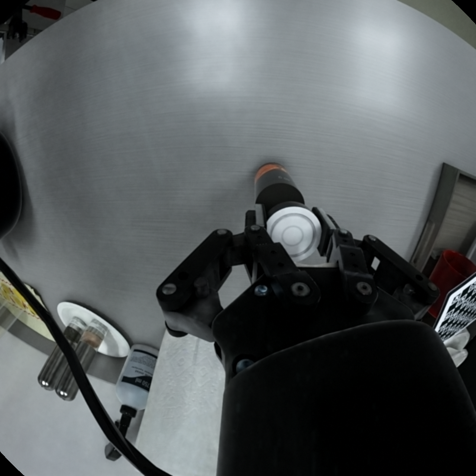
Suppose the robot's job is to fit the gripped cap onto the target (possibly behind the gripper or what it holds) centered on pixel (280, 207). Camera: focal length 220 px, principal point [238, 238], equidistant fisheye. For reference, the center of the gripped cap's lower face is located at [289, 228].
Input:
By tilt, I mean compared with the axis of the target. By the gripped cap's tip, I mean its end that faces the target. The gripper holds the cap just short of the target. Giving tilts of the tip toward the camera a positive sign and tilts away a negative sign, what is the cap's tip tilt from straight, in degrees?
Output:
-5°
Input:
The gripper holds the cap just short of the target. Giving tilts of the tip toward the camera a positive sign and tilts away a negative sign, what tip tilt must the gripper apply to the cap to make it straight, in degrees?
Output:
+5°
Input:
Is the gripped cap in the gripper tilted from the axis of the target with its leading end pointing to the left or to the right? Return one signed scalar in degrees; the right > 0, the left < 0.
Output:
-3
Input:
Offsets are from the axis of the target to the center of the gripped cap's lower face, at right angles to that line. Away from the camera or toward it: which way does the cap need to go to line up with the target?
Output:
toward
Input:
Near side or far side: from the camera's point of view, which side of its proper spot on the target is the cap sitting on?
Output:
Far side
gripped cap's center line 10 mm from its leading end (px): [292, 234]
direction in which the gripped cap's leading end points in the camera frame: [0.05, -0.42, 0.90]
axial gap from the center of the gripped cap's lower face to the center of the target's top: 24.1 mm
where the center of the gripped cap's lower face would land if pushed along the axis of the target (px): [285, 214]
